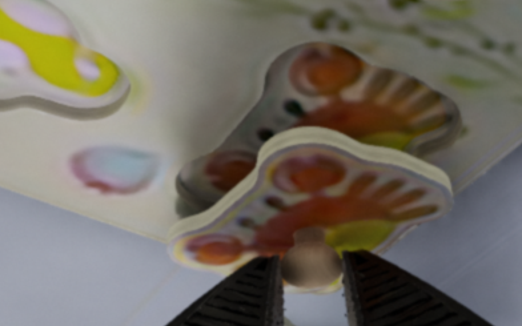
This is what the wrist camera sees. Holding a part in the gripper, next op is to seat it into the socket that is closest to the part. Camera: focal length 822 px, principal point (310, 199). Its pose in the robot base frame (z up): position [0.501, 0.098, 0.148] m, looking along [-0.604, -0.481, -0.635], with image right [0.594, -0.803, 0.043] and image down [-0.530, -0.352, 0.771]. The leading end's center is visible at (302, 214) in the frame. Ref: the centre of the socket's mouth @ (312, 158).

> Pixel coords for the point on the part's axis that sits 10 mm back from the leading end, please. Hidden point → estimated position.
(305, 255)
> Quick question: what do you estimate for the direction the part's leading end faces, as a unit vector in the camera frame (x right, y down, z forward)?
[-0.05, -0.85, 0.52]
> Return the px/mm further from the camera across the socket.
3.1
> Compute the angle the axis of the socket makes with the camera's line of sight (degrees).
48°
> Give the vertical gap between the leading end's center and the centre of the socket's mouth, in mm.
10 mm
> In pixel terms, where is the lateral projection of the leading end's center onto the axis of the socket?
(314, 192)
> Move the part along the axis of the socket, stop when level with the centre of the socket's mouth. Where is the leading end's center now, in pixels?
(301, 180)
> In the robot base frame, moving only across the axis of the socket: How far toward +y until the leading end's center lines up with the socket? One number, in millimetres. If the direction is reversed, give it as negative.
2
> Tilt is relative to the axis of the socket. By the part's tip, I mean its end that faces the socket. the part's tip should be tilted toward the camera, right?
no
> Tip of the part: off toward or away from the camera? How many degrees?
Toward, 8°
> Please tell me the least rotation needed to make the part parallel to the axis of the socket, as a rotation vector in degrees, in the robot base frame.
[-5, 6, 0]
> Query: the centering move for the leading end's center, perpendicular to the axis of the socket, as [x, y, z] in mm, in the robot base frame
[7.4, 2.3, 0.0]
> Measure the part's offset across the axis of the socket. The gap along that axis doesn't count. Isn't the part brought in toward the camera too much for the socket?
No
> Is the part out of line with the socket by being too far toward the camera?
No
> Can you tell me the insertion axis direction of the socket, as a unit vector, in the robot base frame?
[0.00, 0.00, -1.00]
